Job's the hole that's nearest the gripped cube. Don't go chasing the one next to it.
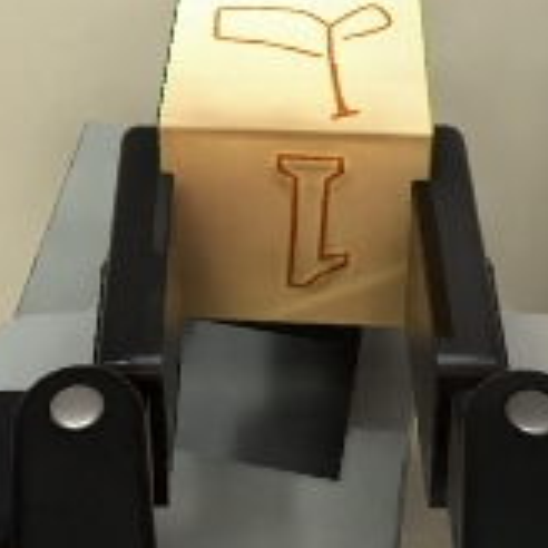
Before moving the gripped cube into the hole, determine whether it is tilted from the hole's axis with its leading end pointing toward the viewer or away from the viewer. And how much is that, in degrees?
Toward, 9.1°

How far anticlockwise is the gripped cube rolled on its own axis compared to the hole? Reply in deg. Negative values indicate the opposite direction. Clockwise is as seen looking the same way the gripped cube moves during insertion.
8.2

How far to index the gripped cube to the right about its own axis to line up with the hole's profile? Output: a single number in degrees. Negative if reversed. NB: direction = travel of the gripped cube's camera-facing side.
-8.2

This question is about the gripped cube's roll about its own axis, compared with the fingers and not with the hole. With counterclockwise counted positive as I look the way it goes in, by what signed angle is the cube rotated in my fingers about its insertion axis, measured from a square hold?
-2.8°

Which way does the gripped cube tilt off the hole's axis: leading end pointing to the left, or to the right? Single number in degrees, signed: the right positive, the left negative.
-0.3

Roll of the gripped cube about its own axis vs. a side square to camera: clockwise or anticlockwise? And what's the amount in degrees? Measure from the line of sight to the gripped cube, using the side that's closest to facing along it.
Clockwise, 1.5°

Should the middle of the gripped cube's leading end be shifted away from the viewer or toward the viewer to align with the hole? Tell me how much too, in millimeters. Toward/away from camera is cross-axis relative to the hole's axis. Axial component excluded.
Toward, 3.1 mm
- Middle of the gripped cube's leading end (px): [297, 235]
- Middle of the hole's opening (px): [241, 352]
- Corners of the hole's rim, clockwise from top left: [158, 242], [370, 276], [338, 481], [101, 435]
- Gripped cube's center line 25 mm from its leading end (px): [296, 77]
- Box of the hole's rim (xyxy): [101, 242, 370, 481]
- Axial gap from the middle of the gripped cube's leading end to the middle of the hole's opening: 21.3 mm
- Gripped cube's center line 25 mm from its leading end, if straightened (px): [296, 101]
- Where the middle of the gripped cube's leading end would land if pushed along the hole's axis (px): [297, 332]
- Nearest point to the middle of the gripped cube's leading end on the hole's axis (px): [237, 255]
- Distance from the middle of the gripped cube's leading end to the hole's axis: 8.2 mm
